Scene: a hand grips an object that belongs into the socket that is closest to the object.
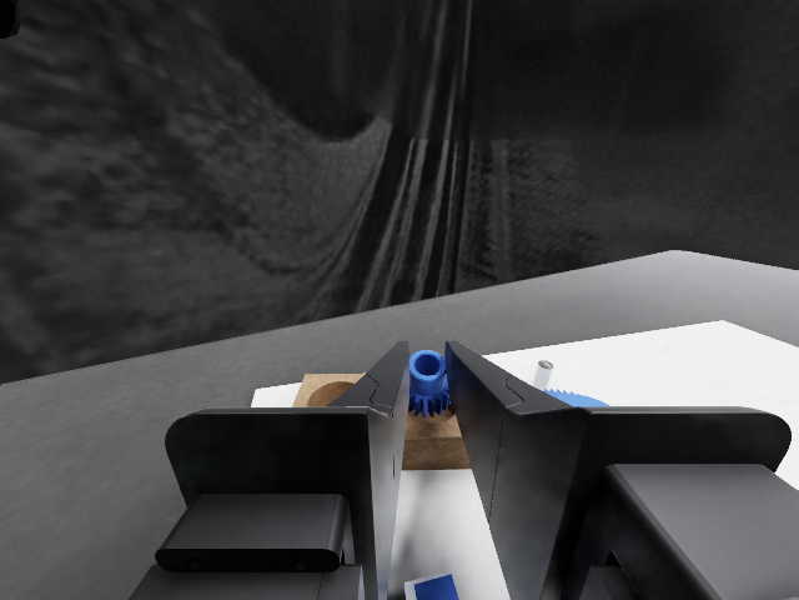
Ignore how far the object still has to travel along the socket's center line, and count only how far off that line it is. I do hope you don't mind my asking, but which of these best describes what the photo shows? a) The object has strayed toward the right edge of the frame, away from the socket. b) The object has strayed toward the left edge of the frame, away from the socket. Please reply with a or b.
b
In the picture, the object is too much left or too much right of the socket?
Too much left
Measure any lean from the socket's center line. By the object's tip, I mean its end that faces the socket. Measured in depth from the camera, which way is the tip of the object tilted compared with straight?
Away from the camera
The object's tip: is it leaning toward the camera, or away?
away
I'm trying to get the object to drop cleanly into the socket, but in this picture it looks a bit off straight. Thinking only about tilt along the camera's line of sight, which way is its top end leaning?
Toward the camera
